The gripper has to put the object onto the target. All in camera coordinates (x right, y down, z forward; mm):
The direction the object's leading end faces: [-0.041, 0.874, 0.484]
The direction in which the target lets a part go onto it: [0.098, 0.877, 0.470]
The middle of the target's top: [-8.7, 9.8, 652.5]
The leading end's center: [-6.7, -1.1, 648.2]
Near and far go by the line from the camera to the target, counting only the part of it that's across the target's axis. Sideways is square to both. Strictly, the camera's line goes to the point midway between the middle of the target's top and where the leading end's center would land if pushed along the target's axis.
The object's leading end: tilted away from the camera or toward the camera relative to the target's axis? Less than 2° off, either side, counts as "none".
none
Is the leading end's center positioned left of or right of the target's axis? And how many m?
Right, 0.003 m
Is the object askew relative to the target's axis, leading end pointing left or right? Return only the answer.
Left
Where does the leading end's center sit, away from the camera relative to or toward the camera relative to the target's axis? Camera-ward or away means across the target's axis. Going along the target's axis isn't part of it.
Away
